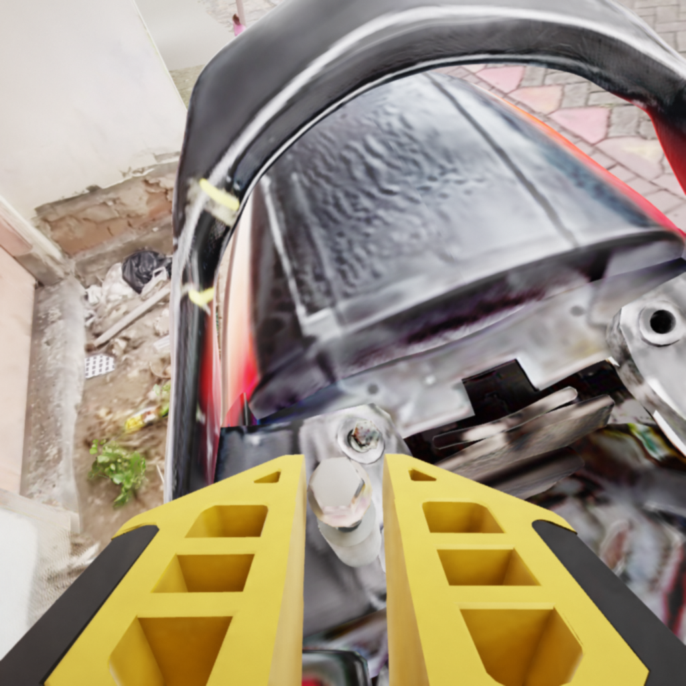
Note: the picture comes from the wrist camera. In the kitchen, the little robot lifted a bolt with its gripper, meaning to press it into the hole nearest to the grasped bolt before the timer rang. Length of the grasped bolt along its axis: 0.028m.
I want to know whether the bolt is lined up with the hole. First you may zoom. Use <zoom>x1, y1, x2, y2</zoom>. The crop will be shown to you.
<zoom>300, 460, 400, 560</zoom>
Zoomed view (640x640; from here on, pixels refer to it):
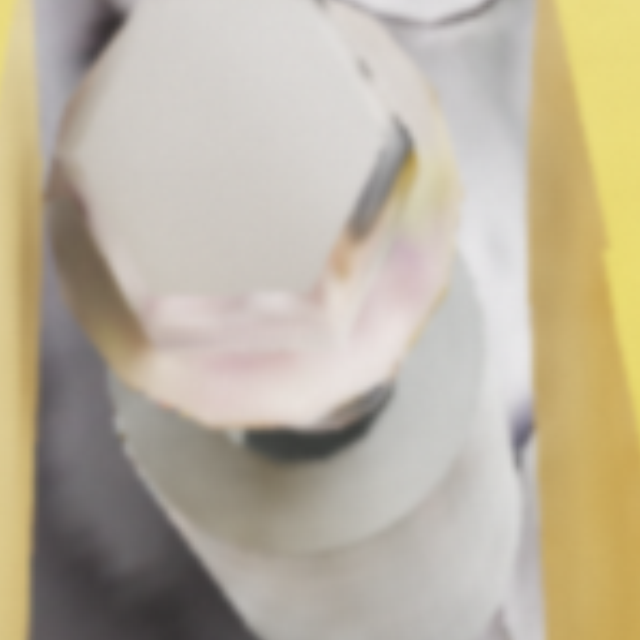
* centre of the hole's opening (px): (295, 347)
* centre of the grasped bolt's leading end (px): (317, 336)
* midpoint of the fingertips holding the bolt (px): (285, 47)
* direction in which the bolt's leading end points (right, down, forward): [0.10, 0.53, 0.84]
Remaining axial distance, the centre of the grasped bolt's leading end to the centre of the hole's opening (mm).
Unclear from nearly end-on: probably 0 to 7 mm. A side view would help.
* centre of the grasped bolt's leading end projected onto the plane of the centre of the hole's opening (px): (322, 349)
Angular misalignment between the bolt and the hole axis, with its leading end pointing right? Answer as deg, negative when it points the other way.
-1
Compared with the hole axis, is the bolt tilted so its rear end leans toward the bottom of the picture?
yes
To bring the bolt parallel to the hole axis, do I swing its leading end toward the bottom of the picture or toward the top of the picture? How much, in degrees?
down, 3°
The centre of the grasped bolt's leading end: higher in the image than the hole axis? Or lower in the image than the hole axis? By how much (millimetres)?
lower, 0.1 mm
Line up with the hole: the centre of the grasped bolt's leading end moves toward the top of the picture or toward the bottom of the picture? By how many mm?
up, 0.1 mm
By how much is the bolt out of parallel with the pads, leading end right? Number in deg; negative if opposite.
+6
